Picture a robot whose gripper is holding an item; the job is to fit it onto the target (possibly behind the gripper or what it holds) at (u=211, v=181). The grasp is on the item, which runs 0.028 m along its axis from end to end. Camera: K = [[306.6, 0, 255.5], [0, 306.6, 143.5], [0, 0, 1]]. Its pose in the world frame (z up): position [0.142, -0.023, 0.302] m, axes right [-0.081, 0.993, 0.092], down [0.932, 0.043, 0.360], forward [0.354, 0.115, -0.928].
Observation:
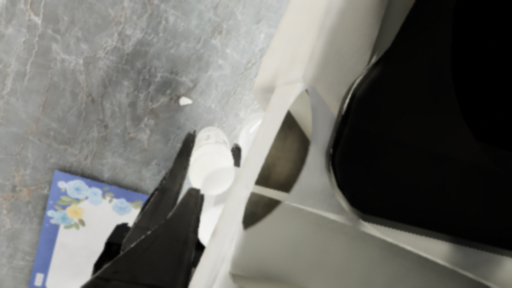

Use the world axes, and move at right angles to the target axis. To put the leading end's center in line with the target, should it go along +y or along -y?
-y

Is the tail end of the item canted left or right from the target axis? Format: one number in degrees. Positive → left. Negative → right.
0

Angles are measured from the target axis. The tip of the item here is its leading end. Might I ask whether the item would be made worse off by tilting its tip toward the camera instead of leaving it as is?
Yes

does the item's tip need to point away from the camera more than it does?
yes

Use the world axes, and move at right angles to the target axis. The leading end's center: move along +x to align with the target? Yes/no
Yes

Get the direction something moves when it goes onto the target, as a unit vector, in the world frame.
[0.00, 0.00, -1.00]

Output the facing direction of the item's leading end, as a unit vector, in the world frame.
[-0.06, -0.01, -1.00]

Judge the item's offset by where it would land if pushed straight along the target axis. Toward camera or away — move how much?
2 mm away from the camera.

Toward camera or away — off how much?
2 mm toward the camera.
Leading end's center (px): [228, 189]
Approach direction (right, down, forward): [-0.09, -0.36, 0.93]
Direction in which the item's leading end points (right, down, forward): [-0.09, -0.42, 0.90]
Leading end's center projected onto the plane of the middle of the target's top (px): [227, 177]
